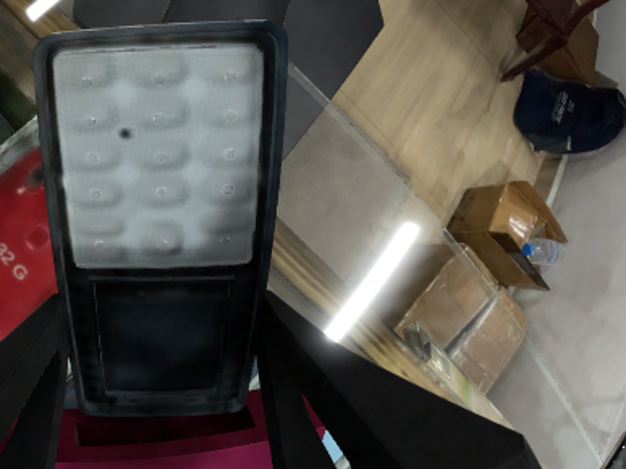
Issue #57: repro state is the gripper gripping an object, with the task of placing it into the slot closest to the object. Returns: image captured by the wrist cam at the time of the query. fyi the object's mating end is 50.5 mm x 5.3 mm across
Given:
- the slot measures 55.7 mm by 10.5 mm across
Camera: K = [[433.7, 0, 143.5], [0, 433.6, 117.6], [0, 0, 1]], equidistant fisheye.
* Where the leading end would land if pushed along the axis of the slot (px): [161, 421]
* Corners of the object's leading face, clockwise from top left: [85, 403], [237, 400], [239, 413], [83, 416]
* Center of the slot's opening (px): [164, 429]

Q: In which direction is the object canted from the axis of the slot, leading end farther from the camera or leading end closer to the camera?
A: Farther

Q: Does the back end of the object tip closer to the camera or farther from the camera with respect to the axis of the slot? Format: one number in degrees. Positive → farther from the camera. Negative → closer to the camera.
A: -7
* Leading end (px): [161, 411]
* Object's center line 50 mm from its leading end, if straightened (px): [156, 280]

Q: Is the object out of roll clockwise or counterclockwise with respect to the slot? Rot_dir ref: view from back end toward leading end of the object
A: Clockwise

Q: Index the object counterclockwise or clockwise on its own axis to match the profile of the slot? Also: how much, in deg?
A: Counterclockwise, 6°

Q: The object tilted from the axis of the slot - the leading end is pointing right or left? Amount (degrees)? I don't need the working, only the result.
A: Left, 1°

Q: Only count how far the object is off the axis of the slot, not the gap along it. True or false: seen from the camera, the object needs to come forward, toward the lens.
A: True

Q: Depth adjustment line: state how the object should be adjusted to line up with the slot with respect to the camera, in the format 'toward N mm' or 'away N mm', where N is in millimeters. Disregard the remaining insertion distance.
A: toward 4 mm
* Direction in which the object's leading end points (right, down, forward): [0.03, 0.96, 0.27]
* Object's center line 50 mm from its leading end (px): [160, 292]
